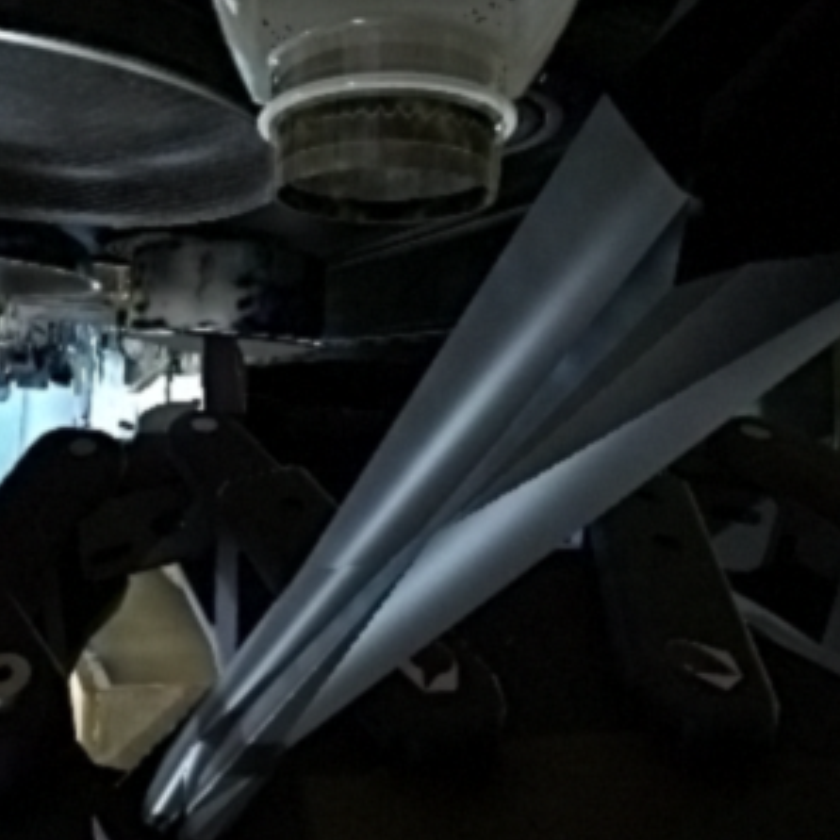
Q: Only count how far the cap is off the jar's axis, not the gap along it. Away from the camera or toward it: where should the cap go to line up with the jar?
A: Away from it
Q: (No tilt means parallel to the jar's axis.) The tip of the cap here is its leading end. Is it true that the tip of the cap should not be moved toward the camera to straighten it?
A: Yes
